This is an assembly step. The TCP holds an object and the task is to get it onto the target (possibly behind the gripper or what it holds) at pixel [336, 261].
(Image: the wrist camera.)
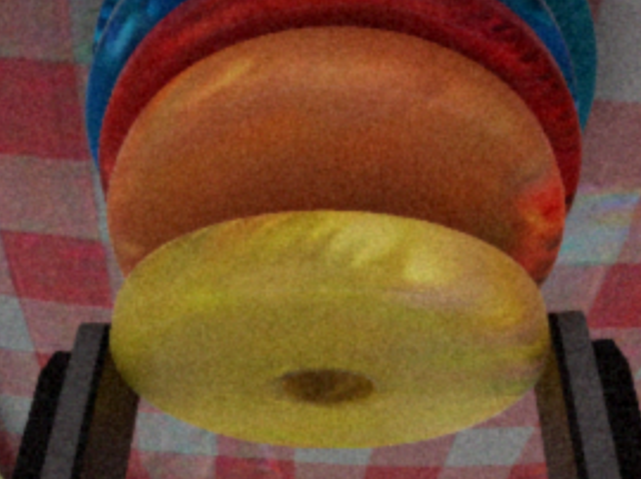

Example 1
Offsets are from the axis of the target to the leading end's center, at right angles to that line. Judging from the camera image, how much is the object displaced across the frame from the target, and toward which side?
1.2 mm toward the left
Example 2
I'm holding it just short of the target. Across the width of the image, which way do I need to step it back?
To the right.
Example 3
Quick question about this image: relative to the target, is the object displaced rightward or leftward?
It's displaced leftward.
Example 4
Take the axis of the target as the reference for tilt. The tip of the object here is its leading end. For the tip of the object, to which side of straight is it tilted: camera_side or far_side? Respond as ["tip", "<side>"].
["tip", "camera_side"]
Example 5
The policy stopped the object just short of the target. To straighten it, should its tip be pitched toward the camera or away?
Its tip should be pitched away from the camera.
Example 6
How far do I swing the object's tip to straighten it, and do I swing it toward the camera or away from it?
12°, away from the camera
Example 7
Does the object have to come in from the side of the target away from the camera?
Yes
